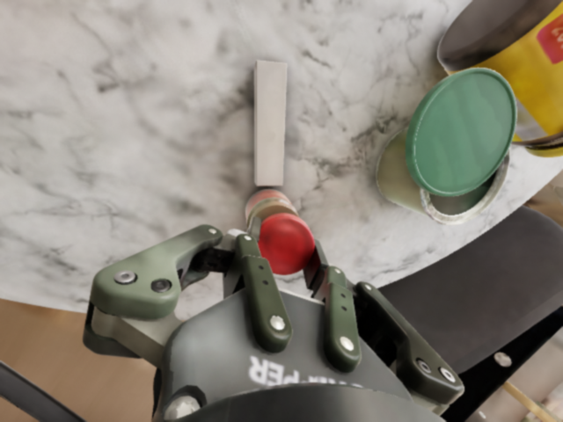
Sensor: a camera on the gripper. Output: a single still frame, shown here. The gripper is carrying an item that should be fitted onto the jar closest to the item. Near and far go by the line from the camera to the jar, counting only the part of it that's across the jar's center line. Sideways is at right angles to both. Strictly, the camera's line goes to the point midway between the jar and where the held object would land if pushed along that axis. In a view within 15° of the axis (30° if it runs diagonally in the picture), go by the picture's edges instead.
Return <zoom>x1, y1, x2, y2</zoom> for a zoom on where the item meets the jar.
<zoom>210, 180, 330, 300</zoom>
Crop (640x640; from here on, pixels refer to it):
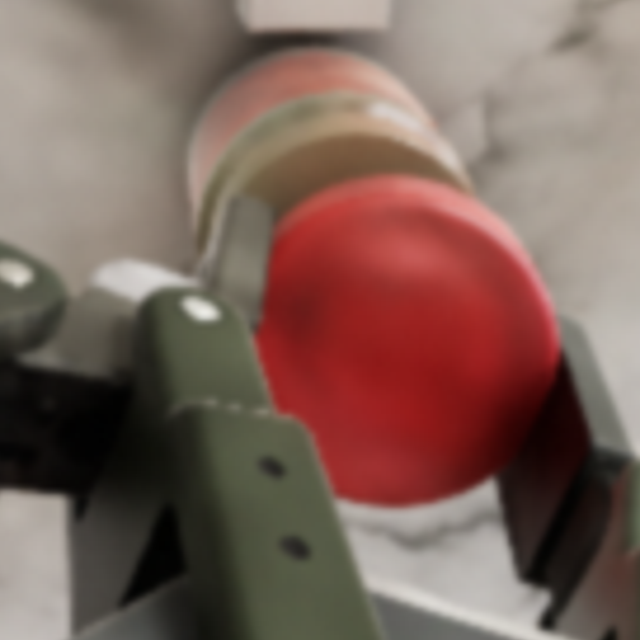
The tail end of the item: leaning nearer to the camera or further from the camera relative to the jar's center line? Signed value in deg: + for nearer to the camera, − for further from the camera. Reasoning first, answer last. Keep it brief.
Leading end at [392, 327]
10 mm back along its center line: [398, 352]
If it were straight, that would be at [408, 360]
The difference has a component of 11.1 px nearer to the camera
At about 6.52 px/mm, that's 11.1 / 6.52 = 1.7 mm
Its tail end leans asin(1.7 / 10) = 10° that way, so its leading end points further from the camera
Final answer: 10
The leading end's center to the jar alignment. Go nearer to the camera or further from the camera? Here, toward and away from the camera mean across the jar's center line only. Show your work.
Leading end at [392, 327], jar at [353, 267]
Gap along the axis ≈ 9.0 mm
Pushed straight on, it lands at [378, 300]
Its miss has a component of 40.8 px further from the camera
Scale that way ≈ 6.07 px/mm
Offset = 40.8 / 6.07 = 6.7 mm
Final answer: nearer
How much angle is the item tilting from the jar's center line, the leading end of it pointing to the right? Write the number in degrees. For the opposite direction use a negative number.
5
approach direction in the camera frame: [-0.21, -0.31, 0.93]
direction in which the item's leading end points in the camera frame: [-0.07, -0.20, 0.98]
